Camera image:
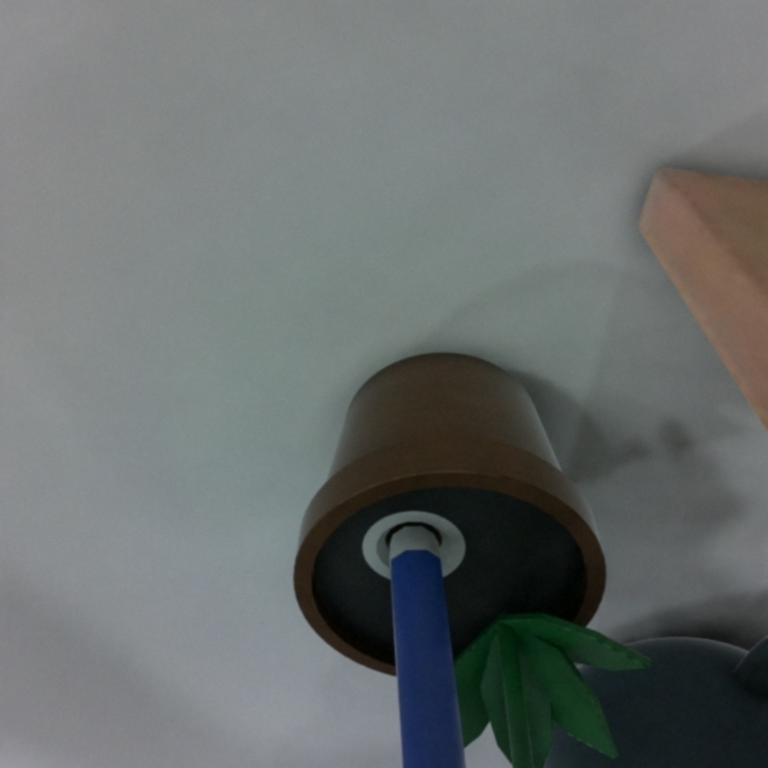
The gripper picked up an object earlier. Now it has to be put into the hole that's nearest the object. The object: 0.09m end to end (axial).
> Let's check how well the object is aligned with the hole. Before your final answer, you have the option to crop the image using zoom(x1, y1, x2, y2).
zoom(350, 450, 590, 690)
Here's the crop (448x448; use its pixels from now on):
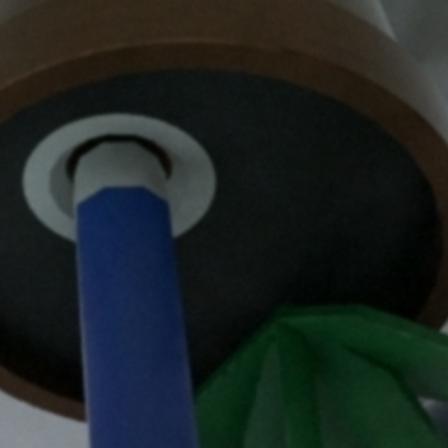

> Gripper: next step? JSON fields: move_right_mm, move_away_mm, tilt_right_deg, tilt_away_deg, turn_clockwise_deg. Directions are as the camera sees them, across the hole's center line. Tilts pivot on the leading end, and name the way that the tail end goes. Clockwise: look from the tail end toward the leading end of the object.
{"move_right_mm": 0.2, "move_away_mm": 4.4, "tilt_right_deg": -4, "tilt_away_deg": -4, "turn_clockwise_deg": 0}

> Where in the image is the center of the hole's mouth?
(119, 184)

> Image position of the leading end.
(117, 166)

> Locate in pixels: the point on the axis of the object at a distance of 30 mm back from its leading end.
(139, 406)

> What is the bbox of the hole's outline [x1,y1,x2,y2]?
[53, 137, 184, 229]

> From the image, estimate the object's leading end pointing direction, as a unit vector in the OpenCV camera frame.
[-0.04, -0.62, 0.78]

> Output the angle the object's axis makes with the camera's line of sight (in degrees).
50°

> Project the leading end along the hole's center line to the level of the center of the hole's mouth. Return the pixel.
(117, 157)

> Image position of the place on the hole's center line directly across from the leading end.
(119, 193)
